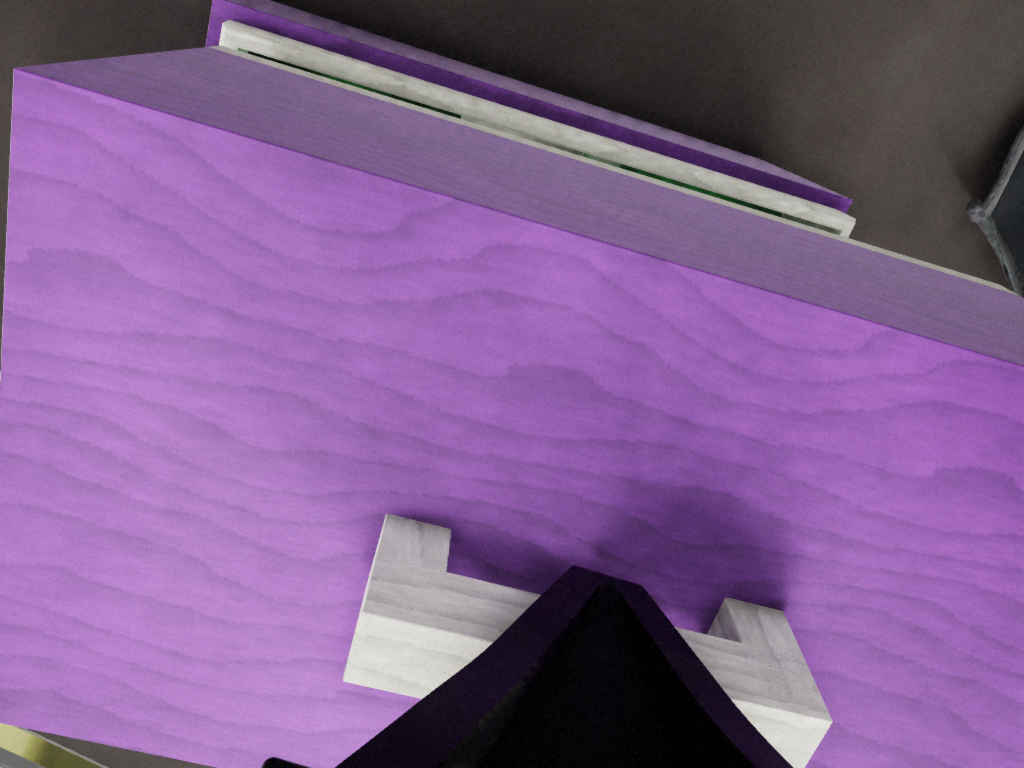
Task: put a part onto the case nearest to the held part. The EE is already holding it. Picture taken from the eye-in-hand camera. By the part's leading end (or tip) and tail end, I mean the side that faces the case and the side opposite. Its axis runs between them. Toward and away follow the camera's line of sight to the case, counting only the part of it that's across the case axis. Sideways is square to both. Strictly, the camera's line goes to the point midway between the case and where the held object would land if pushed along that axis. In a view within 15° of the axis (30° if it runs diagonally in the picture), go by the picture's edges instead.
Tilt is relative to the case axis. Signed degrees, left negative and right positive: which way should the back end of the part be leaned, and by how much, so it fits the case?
+9°

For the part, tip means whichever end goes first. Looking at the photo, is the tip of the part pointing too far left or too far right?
It's pointing too far right.

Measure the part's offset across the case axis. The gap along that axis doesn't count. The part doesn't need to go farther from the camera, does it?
No, it doesn't.

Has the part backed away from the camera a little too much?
Yes

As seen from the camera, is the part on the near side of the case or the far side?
far

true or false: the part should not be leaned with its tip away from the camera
true

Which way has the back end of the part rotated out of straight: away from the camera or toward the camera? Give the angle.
Toward the camera, 7°

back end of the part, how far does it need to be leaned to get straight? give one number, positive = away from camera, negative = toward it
+7°
